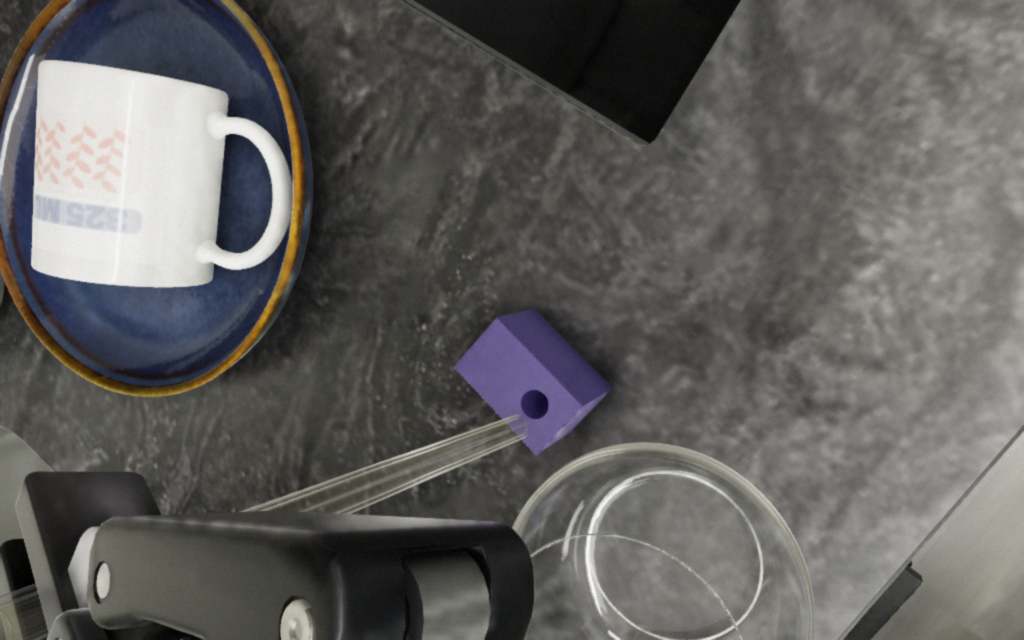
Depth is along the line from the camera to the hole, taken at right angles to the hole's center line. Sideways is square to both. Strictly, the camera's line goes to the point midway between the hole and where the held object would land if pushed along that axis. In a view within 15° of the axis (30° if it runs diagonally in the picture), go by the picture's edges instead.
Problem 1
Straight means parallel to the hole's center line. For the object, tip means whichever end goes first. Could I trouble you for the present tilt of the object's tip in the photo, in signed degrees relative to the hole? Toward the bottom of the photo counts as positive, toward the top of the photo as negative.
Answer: +3°

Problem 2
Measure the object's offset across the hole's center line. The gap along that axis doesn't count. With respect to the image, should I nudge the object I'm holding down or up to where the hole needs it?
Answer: up

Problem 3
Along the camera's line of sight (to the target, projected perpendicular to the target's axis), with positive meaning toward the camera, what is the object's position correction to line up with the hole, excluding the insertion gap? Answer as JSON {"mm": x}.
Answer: {"mm": 7.3}

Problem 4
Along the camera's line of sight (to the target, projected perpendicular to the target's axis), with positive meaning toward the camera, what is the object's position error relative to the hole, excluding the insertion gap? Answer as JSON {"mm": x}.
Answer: {"mm": -7.3}

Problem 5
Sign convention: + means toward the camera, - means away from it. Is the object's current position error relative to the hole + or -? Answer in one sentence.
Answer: The error is -.
